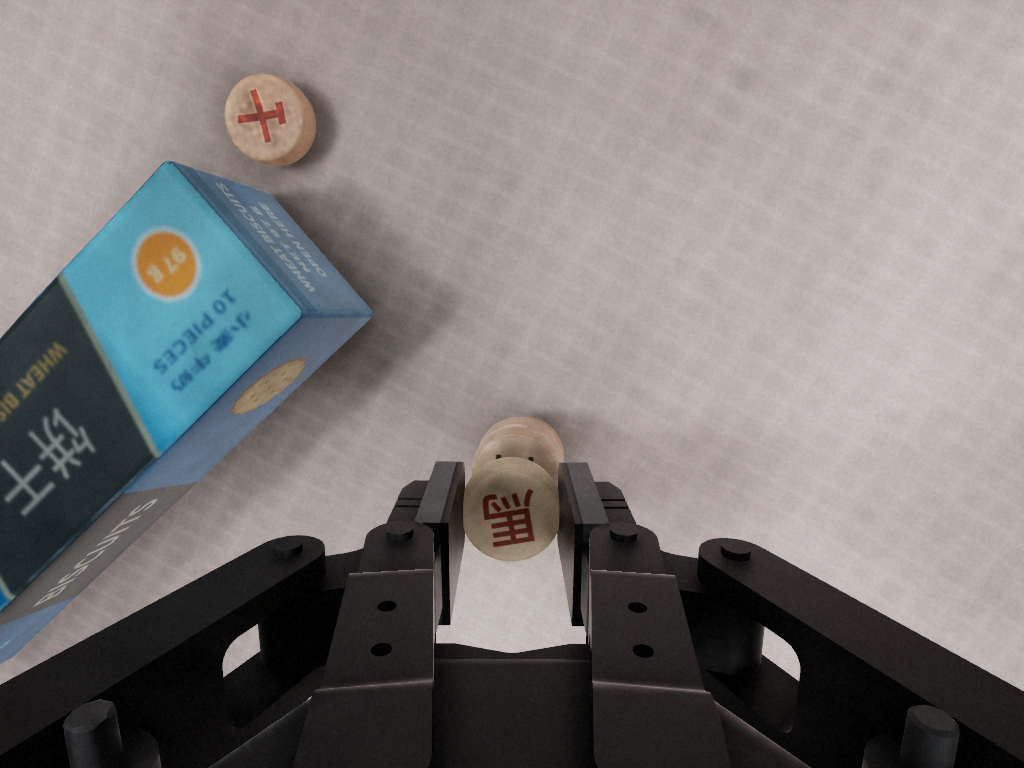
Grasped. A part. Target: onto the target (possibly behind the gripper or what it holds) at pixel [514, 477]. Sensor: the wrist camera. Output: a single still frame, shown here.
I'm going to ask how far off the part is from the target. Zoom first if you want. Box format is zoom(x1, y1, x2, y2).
zoom(400, 410, 580, 590)
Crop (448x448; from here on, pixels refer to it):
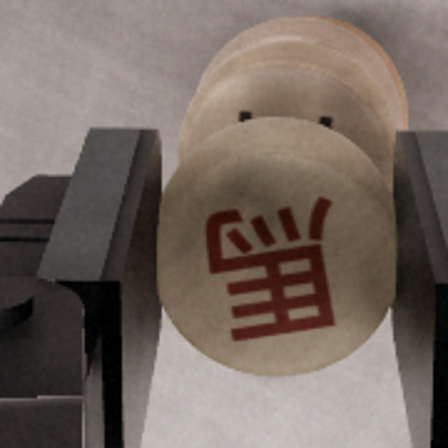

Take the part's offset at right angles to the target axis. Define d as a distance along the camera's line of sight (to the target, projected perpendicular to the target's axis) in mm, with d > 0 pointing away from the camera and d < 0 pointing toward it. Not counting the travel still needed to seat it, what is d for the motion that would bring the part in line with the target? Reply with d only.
-2.2

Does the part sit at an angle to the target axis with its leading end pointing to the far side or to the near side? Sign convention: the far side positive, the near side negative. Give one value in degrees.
-2
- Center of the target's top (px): [284, 168]
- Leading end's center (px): [277, 223]
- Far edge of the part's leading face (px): [245, 327]
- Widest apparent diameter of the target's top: 221 px
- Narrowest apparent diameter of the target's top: 207 px
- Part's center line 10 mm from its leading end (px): [276, 266]
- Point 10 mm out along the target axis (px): [275, 199]
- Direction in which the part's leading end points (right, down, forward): [0.00, -0.24, 0.97]
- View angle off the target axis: 20°
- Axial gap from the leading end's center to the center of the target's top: 0.0110 m
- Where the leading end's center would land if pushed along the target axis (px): [287, 188]
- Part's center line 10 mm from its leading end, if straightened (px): [266, 260]
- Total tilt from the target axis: 7°
